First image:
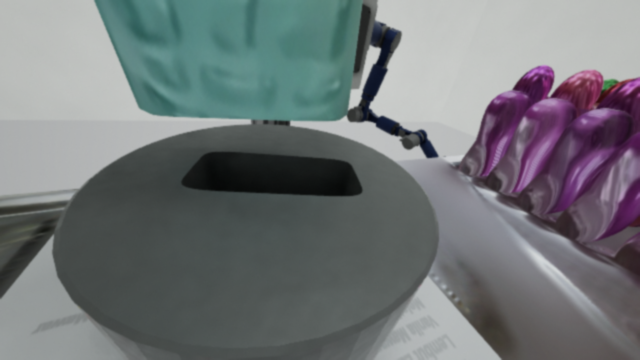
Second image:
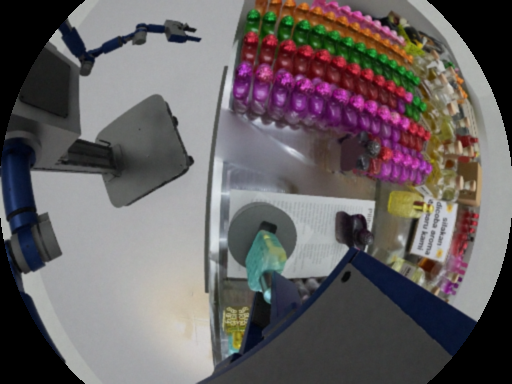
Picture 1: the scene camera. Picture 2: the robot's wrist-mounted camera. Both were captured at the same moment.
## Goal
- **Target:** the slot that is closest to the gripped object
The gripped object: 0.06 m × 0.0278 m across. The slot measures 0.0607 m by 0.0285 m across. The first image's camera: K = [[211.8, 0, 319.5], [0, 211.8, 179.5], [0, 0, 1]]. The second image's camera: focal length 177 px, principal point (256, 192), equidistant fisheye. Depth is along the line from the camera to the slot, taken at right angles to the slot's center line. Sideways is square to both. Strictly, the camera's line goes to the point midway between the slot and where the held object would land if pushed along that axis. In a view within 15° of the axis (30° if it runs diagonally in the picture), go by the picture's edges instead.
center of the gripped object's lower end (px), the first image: (254, 107)
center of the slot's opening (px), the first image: (279, 171)
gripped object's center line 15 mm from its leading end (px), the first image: (249, 55)
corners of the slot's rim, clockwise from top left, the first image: (207, 149), (349, 160), (366, 198), (173, 189)
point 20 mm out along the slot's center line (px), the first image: (280, 118)
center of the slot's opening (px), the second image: (263, 240)
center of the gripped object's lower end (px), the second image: (260, 249)
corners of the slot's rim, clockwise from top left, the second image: (262, 219), (278, 225), (263, 259), (247, 253)
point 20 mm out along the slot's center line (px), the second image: (264, 244)
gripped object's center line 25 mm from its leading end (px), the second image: (262, 256)
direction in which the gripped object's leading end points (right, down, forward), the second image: [-0.11, -0.12, 0.99]
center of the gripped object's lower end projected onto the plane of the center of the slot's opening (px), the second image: (258, 244)
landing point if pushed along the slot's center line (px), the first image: (256, 164)
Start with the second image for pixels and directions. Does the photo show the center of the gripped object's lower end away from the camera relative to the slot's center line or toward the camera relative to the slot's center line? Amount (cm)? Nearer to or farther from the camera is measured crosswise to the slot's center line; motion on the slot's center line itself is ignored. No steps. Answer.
0.36 cm away
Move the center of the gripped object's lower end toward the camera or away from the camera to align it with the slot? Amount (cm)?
0.36 cm toward
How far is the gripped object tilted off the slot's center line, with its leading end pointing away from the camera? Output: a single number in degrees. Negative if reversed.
-4.5
